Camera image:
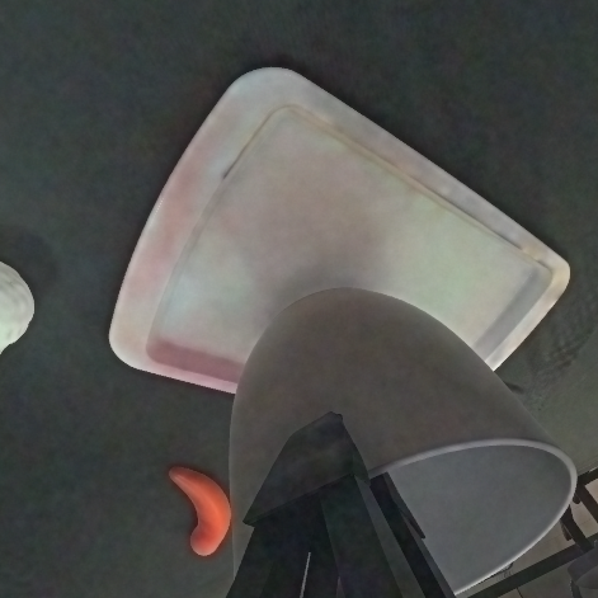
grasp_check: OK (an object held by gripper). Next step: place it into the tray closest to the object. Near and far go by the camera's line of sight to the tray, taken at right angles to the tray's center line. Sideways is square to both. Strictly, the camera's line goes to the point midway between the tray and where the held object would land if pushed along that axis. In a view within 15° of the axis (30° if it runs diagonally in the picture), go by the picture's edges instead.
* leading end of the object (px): [330, 348]
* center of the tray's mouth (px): [369, 312]
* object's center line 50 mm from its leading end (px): [360, 422]
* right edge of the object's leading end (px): [399, 315]
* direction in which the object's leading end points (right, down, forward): [-0.27, -0.64, 0.72]
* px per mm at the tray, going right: 1.9
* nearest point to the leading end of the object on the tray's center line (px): [373, 318]
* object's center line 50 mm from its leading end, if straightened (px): [362, 422]
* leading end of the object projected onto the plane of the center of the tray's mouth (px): [328, 341]
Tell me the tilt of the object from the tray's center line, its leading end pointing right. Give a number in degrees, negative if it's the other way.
1
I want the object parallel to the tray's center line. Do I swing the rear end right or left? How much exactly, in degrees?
right, 1°
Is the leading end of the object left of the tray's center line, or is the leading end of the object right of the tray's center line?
left
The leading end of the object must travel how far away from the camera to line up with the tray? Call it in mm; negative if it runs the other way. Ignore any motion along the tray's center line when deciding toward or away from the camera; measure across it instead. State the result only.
-6
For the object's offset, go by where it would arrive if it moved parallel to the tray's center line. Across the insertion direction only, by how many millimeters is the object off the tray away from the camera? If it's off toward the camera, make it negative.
+6 mm
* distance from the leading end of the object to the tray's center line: 27 mm
